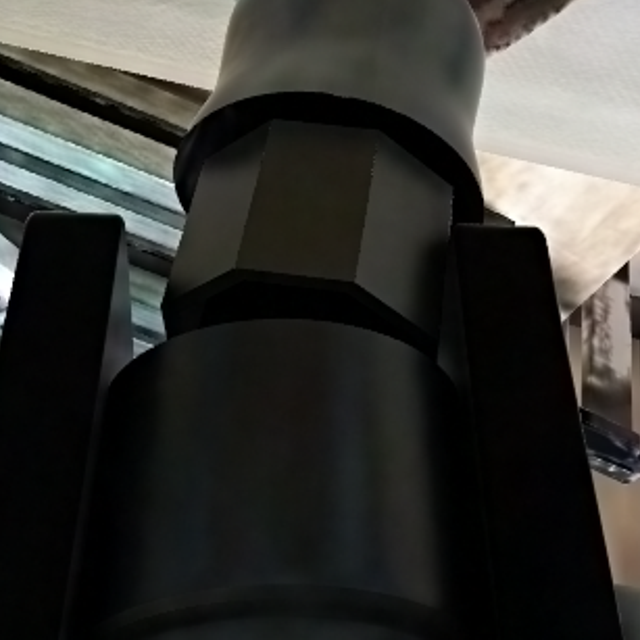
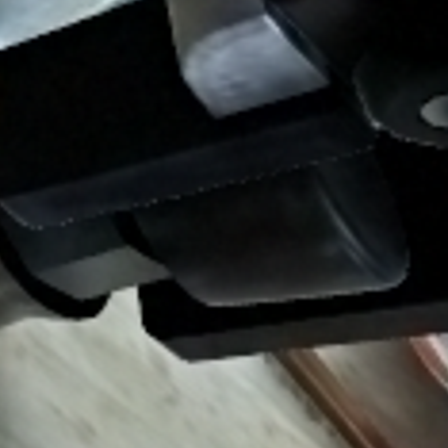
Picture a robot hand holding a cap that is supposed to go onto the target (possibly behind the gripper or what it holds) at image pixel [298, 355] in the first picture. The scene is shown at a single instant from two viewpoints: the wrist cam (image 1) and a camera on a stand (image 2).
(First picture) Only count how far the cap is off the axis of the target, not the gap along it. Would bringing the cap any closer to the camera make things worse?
No
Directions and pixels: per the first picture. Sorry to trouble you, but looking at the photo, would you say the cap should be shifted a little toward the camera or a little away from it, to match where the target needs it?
toward
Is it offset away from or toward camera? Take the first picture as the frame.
Away
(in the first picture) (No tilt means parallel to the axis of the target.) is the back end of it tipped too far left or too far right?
right
